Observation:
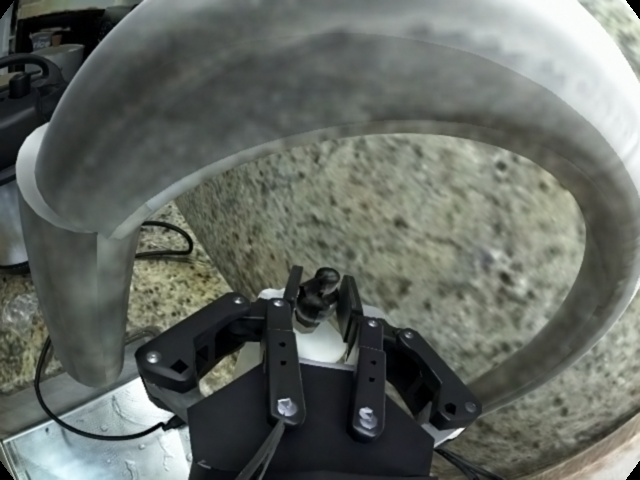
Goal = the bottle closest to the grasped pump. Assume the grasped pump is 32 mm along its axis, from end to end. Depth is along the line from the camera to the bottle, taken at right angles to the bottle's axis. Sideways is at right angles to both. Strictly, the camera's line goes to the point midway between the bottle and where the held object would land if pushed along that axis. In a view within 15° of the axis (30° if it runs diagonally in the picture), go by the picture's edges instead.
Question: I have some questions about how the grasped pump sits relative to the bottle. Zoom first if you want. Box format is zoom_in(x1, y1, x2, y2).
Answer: zoom_in(270, 260, 380, 370)
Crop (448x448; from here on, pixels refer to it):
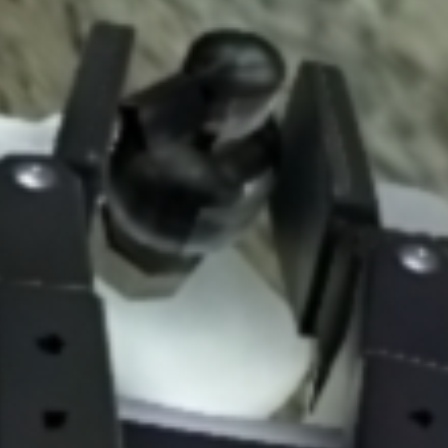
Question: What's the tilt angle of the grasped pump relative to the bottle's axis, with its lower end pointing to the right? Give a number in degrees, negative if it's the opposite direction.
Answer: 7
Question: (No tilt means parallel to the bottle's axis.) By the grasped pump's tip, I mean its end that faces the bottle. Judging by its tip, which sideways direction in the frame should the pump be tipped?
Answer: Left
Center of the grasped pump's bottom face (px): [182, 193]
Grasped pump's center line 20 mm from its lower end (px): [216, 110]
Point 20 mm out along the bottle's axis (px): [202, 158]
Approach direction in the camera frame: [-0.37, 0.70, 0.61]
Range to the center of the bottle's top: 18.0 cm
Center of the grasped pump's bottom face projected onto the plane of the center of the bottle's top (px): [158, 227]
